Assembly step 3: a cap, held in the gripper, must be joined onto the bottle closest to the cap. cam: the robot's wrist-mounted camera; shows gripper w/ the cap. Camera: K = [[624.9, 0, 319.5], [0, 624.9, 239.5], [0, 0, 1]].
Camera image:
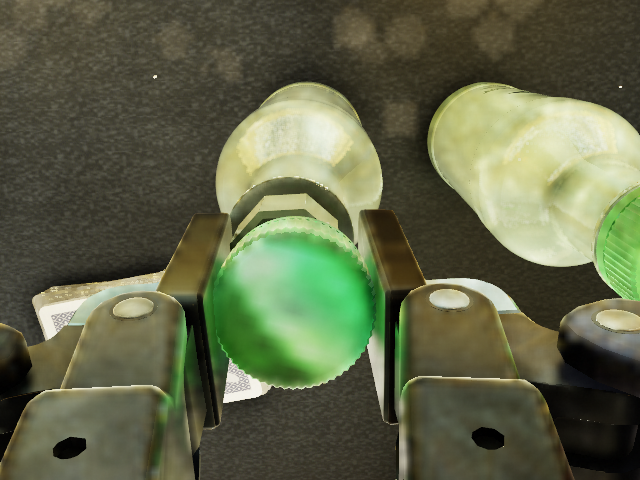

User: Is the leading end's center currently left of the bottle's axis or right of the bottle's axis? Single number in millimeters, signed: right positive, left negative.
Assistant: 2
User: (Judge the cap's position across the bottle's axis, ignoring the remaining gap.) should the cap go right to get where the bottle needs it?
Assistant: no
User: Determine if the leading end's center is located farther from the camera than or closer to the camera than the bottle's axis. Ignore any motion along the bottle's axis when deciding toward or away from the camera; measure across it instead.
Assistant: farther
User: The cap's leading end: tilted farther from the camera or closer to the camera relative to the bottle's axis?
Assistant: farther
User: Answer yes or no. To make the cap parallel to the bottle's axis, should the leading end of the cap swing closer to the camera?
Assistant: yes
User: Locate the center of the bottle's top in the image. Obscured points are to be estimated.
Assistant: (285, 262)
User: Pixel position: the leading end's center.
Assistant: (295, 288)
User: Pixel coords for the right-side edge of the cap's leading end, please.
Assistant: (368, 298)
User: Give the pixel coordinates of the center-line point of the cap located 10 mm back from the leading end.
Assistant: (294, 302)
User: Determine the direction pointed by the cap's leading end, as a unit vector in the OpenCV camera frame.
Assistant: [-0.02, -0.15, 0.99]
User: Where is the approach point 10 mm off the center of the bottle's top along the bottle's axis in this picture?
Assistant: (282, 282)
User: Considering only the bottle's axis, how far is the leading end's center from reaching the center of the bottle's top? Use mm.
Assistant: 3 mm
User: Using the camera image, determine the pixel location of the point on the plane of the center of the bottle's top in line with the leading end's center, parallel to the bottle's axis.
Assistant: (296, 281)
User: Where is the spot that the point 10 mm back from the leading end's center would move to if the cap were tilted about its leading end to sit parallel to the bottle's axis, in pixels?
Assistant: (293, 311)
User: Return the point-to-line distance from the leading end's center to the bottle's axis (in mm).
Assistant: 4
